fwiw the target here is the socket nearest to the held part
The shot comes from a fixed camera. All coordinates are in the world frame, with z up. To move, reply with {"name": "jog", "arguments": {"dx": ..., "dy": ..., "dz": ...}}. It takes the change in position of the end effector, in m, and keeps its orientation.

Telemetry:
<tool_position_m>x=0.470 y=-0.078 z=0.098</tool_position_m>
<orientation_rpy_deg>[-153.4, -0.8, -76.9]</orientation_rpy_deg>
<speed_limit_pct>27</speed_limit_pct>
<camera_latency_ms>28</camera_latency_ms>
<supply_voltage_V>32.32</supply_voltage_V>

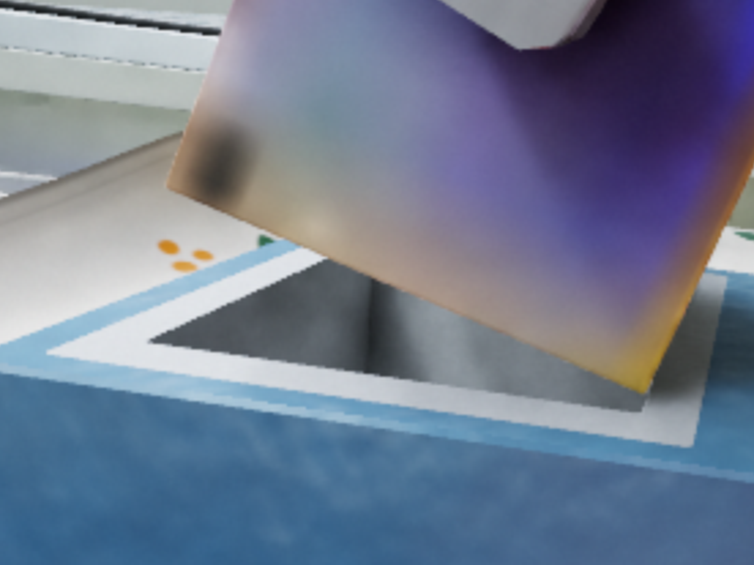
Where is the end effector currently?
x=0.470 y=-0.078 z=0.098
